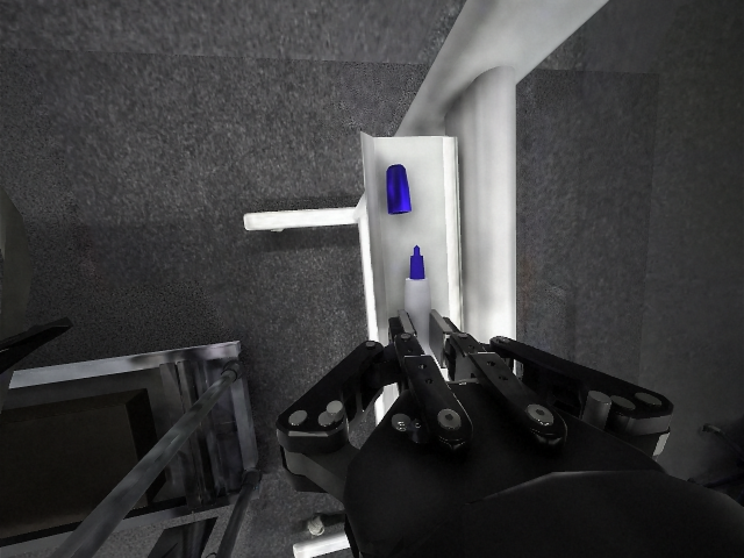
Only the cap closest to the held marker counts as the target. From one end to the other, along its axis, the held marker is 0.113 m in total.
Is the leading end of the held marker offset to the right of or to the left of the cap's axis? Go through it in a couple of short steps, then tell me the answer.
Leading end at (416, 244), cap at (399, 212)
Gap along the axis ≈ 21.6 mm
Pushed straight in, it lands at (413, 210)
Its miss has a component of 14.0 px to the right
Scale that way ≈ 1.59 px/mm
Offset = 14.0 / 1.59 = 8.8 mm
Answer: Right

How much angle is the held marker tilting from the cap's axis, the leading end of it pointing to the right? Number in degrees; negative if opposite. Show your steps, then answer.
Leading end at (416, 244)
50 mm back along its center line: (418, 319)
If it were straight, that would be at (422, 319)
The difference has a component of 4.7 px to the left
At about 1.51 px/mm, that's 4.7 / 1.51 = 3.1 mm
Its back end leans asin(3.1 / 50) = 4° that way, so its leading end points to the right
Answer: 4
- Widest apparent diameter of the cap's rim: 18 px
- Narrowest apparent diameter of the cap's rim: 2 px
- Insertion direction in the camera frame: [-0.11, -0.98, -0.14]
